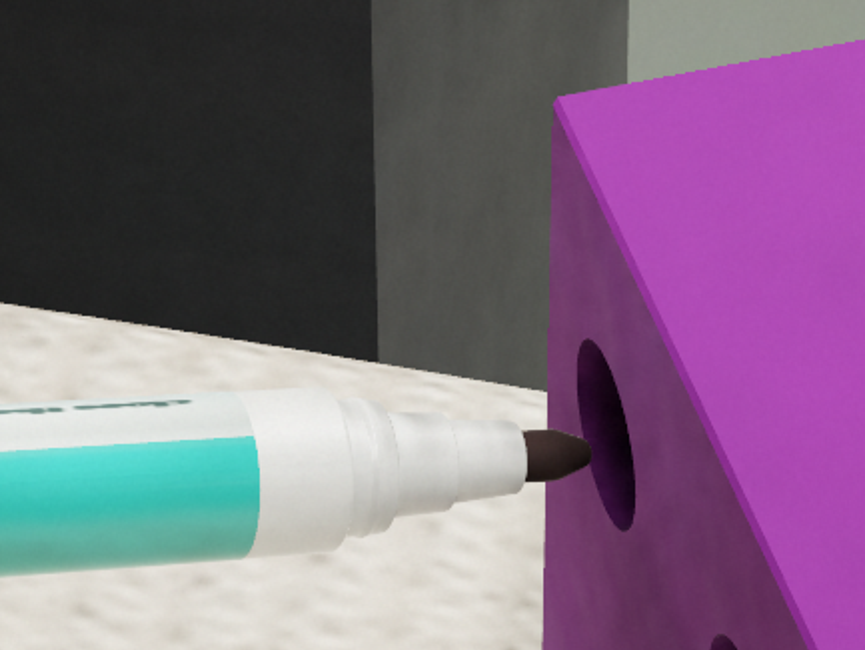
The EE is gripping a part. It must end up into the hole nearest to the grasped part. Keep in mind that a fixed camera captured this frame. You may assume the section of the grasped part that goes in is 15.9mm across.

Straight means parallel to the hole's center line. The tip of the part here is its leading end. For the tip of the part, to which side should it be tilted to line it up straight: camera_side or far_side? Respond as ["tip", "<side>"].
["tip", "camera_side"]
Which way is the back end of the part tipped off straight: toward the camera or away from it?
The back end is tipped toward the camera.
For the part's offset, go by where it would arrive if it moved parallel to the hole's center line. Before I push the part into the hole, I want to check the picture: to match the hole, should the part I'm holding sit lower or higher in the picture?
higher
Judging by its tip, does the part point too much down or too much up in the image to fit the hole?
down
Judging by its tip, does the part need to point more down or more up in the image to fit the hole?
up
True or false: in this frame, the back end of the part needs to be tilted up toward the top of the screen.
False
